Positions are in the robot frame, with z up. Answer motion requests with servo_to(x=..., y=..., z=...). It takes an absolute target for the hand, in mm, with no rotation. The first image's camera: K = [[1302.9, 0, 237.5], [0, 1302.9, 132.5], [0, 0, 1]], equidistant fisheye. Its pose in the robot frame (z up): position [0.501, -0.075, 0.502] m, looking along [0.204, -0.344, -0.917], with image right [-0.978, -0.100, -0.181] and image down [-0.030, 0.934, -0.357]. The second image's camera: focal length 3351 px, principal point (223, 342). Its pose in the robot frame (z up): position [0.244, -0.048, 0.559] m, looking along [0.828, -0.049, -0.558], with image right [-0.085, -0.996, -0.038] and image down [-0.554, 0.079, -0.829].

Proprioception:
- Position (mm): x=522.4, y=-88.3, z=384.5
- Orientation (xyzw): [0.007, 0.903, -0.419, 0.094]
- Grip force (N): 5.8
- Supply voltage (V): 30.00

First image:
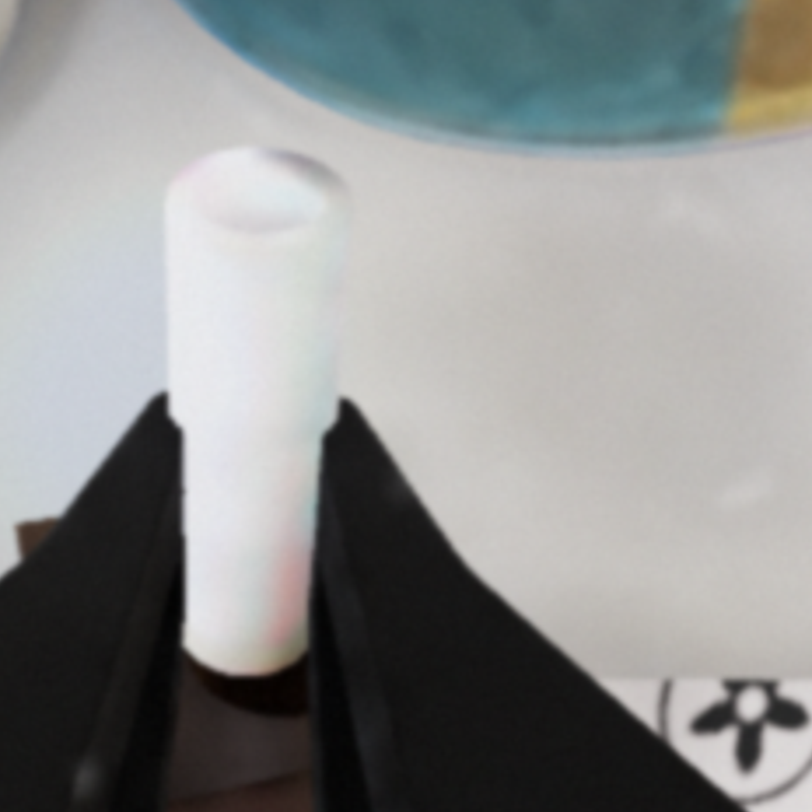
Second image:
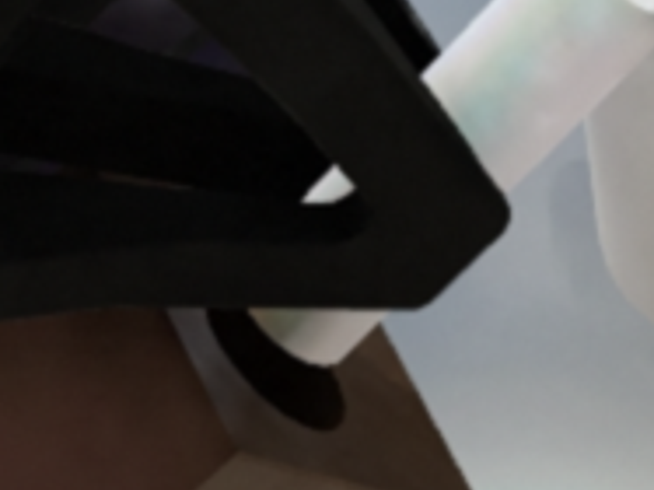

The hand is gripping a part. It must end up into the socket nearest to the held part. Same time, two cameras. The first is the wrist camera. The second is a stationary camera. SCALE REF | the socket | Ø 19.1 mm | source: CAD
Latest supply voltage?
30.00 V

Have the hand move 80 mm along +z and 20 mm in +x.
servo_to(x=542.4, y=-88.3, z=464.5)

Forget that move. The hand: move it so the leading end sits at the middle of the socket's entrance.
servo_to(x=518.9, y=-86.5, z=382.1)
